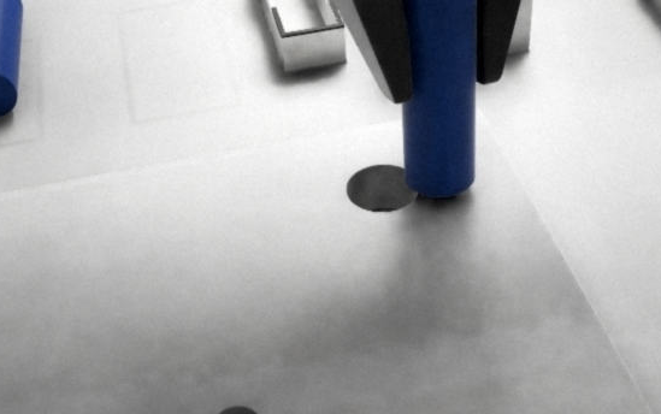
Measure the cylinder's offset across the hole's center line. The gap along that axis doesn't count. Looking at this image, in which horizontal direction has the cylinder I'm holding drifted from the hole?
To the right.

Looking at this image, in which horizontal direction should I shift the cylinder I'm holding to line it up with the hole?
To the left.

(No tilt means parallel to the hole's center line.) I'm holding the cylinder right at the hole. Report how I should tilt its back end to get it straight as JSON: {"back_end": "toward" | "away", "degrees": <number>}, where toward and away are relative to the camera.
{"back_end": "toward", "degrees": 4}

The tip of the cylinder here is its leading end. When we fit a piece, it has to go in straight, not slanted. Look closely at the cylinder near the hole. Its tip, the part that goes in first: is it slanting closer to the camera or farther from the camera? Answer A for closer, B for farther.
A
